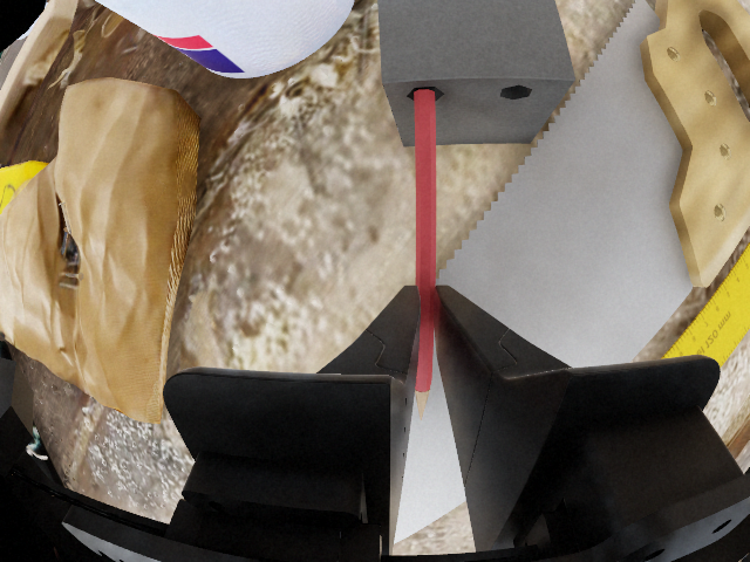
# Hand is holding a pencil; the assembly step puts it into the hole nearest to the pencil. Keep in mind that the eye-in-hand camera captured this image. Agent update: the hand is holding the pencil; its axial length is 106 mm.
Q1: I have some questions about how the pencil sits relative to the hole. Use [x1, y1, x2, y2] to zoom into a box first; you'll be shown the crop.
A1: [360, 30, 490, 160]
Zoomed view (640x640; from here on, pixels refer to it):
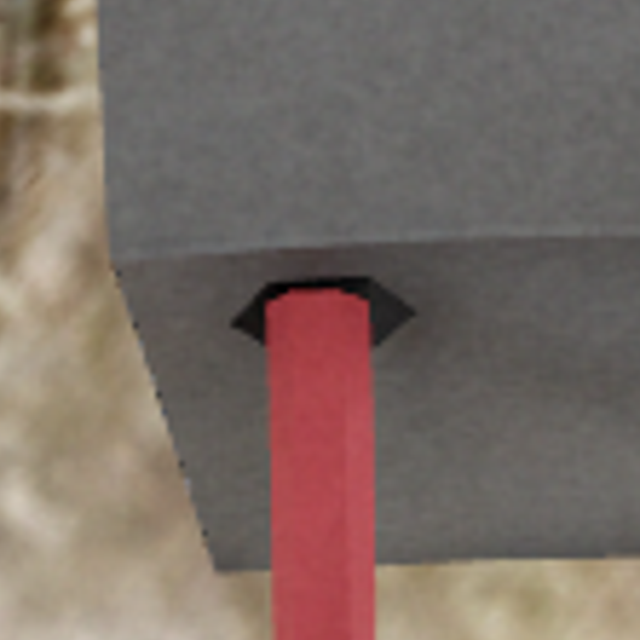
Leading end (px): (317, 302)
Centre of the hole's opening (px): (323, 317)
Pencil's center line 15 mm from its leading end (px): (323, 547)
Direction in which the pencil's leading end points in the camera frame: [-0.01, -0.97, -0.23]
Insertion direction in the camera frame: [-0.04, -1.00, -0.04]
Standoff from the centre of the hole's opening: 0.6 mm
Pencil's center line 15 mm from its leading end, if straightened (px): (335, 535)
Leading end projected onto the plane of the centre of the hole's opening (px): (317, 294)

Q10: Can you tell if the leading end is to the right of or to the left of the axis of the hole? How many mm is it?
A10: Left, 0.2 mm

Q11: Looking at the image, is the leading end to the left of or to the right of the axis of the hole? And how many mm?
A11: Left, 0.2 mm

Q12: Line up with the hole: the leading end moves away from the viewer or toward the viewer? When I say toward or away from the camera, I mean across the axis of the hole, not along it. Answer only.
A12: Away

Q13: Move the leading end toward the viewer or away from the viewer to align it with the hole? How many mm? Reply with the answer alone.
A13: Away, 3.3 mm

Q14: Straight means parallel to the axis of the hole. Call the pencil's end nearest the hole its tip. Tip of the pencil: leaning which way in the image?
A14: Right

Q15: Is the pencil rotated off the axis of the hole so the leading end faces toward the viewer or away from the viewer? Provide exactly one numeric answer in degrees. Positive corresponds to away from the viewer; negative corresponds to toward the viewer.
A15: -10.7
